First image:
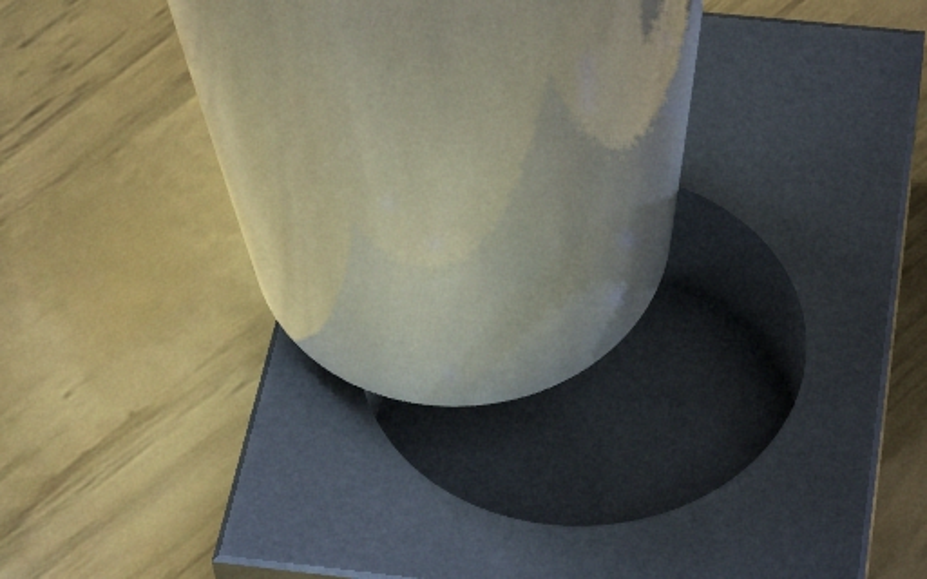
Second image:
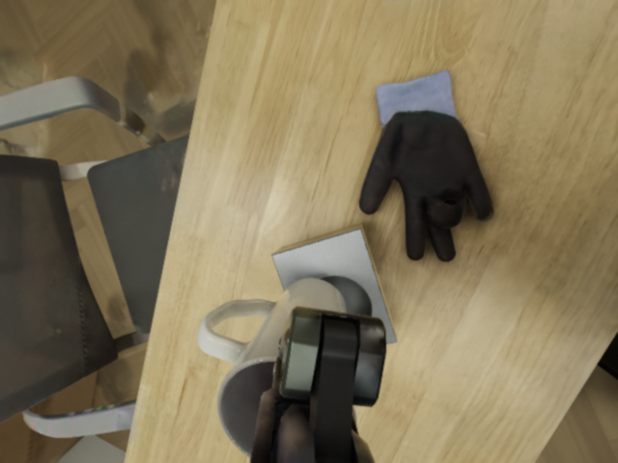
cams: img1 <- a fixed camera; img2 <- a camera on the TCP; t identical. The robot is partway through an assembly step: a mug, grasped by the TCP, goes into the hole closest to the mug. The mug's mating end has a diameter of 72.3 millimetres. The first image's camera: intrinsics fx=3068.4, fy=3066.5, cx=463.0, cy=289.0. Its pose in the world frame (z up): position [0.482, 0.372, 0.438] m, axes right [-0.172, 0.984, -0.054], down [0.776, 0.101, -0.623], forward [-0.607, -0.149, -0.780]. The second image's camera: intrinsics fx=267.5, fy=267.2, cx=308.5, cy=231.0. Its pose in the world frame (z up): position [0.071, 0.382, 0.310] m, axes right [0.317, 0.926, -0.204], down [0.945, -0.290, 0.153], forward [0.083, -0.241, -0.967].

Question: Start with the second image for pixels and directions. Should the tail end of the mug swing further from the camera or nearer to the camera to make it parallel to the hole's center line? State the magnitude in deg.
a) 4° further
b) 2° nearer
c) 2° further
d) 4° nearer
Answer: d
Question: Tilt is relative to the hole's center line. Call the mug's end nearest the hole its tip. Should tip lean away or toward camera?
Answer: away
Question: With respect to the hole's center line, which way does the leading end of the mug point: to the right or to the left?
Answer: left
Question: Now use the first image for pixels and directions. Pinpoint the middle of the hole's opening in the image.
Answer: (581, 340)
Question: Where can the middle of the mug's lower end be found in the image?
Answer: (461, 231)
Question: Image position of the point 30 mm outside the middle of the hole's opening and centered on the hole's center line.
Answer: (577, 222)
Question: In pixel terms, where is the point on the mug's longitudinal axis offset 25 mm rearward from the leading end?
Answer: (453, 143)
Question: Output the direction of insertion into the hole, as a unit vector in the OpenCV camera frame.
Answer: [0.05, 0.62, 0.78]
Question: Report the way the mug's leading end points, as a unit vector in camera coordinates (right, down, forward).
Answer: [0.05, 0.54, 0.84]
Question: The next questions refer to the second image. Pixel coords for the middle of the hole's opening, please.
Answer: (337, 308)
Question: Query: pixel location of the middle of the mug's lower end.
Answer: (313, 307)
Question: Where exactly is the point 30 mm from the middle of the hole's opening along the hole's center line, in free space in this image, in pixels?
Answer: (333, 322)
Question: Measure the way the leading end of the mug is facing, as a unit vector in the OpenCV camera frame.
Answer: [0.15, -0.24, 0.96]
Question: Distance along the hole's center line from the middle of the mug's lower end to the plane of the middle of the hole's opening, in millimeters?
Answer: 10.9 mm
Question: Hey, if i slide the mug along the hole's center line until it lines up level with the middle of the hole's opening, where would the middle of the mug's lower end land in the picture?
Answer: (315, 303)
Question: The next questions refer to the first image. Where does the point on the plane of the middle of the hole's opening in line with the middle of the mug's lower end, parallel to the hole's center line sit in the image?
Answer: (464, 273)
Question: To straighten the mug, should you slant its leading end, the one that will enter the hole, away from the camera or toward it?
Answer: toward
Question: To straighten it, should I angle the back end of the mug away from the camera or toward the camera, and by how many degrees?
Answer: Away from the camera, 6 degrees
